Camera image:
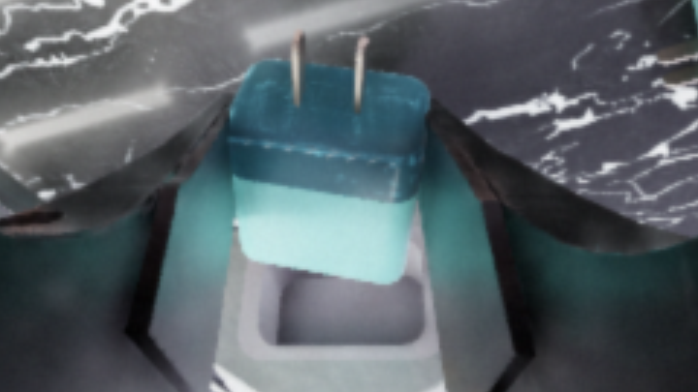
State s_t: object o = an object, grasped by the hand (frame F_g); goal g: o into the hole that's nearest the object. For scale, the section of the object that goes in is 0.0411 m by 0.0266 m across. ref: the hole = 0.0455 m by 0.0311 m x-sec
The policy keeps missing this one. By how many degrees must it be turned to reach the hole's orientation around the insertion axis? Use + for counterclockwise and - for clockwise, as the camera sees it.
9°
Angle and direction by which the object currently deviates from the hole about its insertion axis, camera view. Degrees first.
9° clockwise
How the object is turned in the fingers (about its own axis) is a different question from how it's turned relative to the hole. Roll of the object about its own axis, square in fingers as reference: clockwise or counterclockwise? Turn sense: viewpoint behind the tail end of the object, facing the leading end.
clockwise
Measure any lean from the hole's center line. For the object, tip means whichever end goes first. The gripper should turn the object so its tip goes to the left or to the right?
So the tip goes to the right.
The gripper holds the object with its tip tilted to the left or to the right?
The tip is tilted to the left.
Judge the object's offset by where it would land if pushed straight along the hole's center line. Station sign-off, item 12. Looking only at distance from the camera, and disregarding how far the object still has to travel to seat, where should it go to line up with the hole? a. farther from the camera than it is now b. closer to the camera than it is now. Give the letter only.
b
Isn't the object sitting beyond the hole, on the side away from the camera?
Yes
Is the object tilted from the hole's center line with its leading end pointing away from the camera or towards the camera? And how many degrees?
towards, 5°
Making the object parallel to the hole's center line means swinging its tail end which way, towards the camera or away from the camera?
towards
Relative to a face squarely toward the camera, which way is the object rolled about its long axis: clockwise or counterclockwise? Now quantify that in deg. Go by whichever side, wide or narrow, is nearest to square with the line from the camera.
clockwise, 11°
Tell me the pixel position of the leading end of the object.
(327, 234)
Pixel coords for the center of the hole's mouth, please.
(340, 289)
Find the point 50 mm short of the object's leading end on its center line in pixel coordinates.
(329, 83)
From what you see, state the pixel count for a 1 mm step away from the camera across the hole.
3.4
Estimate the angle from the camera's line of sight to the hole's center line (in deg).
27°
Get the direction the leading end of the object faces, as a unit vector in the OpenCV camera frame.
[0.01, 0.78, 0.62]
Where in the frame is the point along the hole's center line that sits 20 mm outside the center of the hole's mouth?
(330, 254)
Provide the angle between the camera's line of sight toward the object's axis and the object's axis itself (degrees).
37°
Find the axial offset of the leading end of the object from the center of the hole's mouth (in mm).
25.7 mm
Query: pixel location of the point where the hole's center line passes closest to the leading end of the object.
(327, 243)
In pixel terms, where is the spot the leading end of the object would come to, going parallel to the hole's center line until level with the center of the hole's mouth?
(341, 281)
